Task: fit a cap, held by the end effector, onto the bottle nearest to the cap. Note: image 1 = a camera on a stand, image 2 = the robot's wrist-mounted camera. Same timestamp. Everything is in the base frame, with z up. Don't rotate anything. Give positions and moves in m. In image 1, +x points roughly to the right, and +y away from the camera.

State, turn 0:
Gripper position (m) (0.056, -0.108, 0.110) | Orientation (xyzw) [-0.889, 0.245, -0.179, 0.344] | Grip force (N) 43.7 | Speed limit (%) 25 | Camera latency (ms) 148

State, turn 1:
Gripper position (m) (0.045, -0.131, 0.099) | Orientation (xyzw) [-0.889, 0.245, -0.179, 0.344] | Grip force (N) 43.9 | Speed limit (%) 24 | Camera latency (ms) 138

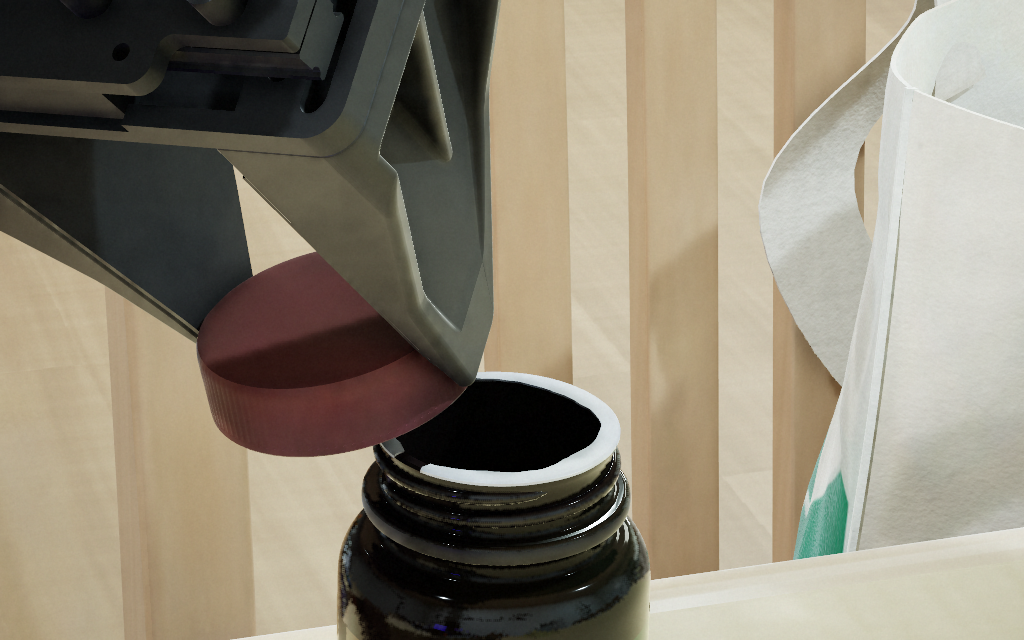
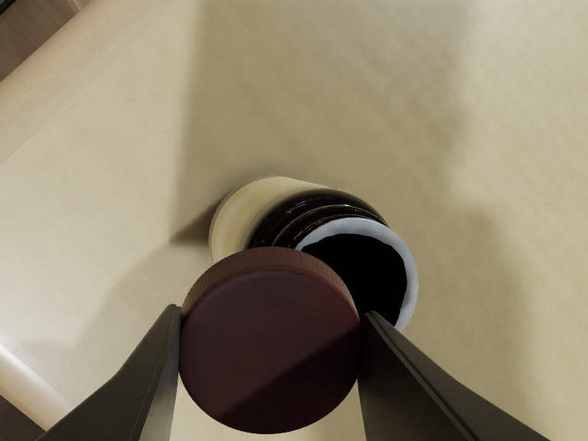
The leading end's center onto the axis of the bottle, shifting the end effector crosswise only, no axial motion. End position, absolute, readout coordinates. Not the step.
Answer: (0.067, -0.137, 0.099)
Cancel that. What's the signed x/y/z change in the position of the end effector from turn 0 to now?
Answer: (-0.011, -0.023, -0.011)
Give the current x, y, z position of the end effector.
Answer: (0.045, -0.131, 0.099)
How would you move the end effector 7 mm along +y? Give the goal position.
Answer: (0.045, -0.124, 0.099)
